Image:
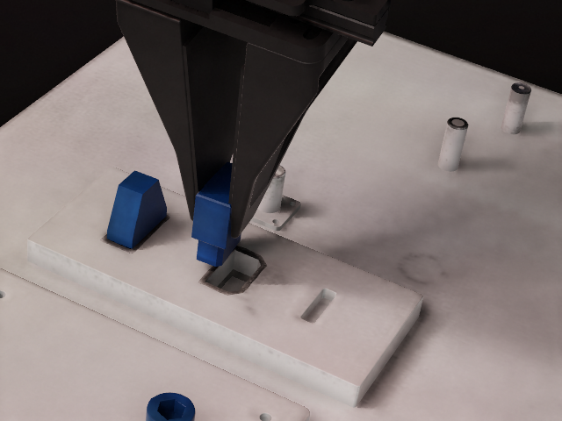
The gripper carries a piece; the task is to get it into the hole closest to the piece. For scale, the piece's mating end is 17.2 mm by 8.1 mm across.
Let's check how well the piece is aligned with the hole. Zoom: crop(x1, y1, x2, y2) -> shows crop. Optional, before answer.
crop(130, 150, 290, 310)
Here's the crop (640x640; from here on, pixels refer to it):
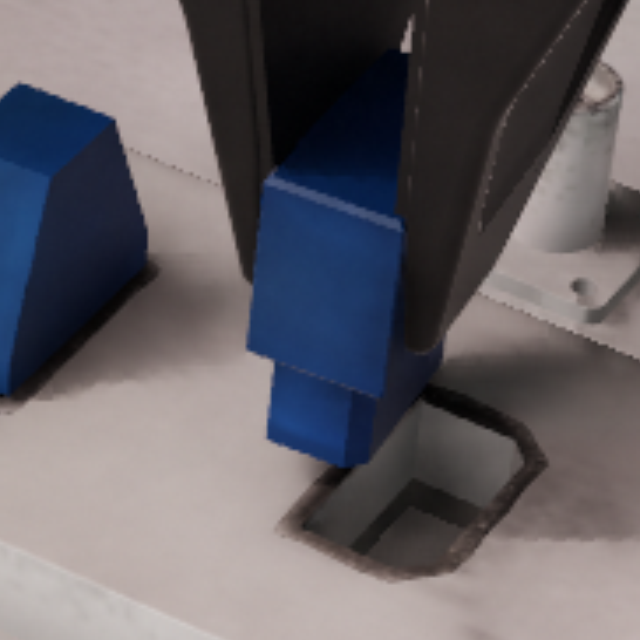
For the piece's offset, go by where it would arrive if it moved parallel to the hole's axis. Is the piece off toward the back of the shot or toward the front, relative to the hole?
Toward the back
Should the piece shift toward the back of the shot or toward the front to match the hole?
Toward the front
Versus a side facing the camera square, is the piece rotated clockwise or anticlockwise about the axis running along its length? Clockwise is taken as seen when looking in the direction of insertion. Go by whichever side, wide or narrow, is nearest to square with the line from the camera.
clockwise
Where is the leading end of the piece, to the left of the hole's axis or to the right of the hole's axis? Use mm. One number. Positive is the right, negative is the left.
-6
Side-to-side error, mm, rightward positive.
-6 mm
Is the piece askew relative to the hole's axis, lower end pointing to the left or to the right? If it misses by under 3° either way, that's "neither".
neither
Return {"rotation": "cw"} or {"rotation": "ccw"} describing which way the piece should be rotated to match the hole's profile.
{"rotation": "cw"}
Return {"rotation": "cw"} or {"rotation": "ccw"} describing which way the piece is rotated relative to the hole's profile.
{"rotation": "ccw"}
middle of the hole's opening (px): [422, 485]
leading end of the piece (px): [358, 395]
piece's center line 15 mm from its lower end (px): [376, 245]
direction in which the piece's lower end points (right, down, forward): [-0.12, 0.79, 0.61]
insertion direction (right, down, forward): [-0.13, 0.79, 0.60]
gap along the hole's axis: 4 mm
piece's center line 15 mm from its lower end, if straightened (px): [377, 244]
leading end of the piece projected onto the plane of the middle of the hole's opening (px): [353, 434]
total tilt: 1°
